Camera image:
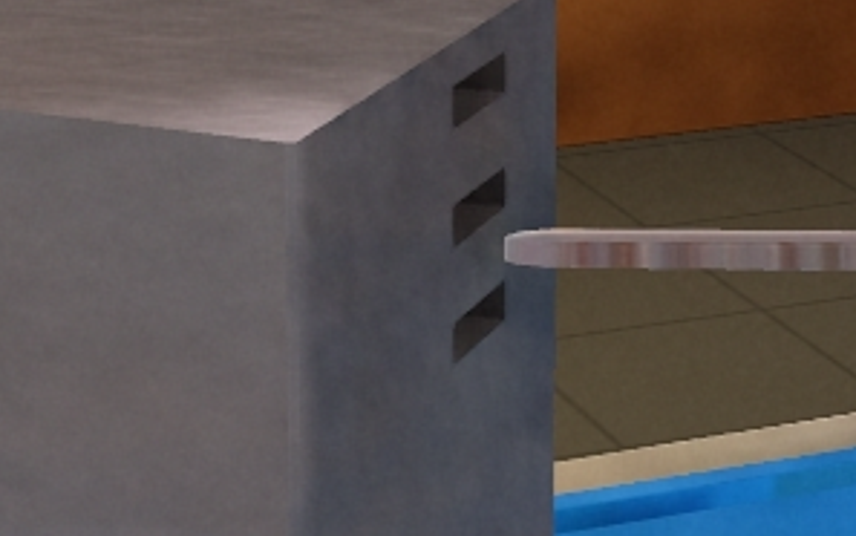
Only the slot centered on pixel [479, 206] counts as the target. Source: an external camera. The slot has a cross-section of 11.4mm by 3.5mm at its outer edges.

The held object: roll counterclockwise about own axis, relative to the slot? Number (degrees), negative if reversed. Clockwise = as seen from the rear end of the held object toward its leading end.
-11
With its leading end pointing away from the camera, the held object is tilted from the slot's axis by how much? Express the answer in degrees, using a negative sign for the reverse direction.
-8
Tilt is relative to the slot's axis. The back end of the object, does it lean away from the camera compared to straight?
Yes
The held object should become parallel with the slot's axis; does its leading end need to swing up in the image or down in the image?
Up
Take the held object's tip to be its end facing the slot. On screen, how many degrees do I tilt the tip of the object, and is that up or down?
7°, up
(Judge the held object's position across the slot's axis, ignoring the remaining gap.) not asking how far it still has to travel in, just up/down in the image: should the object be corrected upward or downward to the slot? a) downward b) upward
b
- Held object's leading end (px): (505, 247)
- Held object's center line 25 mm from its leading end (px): (817, 249)
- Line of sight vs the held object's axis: 78 deg
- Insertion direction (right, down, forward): [-0.92, -0.07, 0.38]
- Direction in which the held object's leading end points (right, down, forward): [-0.97, 0.02, 0.23]
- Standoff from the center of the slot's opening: 1.7 mm
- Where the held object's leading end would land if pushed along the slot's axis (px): (485, 244)
